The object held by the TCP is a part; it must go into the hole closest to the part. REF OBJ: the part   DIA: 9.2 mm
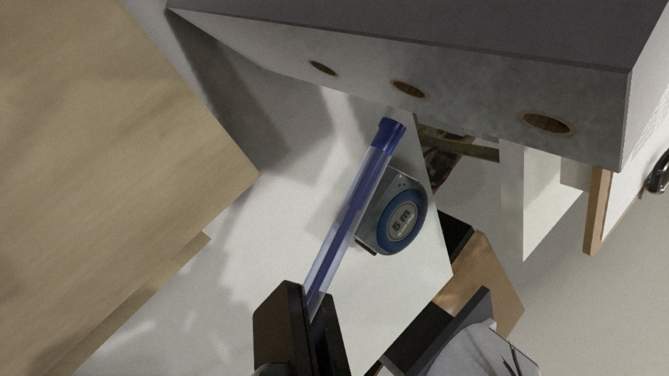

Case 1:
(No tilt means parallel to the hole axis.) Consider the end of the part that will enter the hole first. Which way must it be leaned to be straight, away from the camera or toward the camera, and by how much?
Toward the camera, 4.1°

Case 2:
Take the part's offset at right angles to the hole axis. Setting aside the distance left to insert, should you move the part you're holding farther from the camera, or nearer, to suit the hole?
Nearer

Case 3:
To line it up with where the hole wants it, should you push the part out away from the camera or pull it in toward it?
Pull in

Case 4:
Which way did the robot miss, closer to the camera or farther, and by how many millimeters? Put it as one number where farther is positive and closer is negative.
+5 mm
